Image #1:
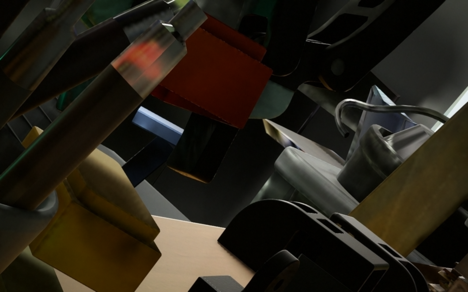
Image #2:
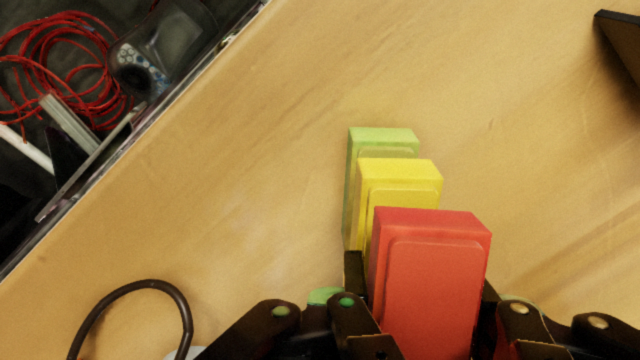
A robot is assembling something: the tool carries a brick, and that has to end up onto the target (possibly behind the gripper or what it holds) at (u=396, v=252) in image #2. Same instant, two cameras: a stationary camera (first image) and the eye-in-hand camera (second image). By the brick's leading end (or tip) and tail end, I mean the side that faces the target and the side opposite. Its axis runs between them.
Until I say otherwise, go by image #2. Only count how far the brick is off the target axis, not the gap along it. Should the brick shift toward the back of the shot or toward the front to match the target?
Toward the back

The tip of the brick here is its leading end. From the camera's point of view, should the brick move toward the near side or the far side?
Toward the far side.

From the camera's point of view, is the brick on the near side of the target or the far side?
The near side.

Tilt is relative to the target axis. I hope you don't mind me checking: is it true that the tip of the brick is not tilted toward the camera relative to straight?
Yes
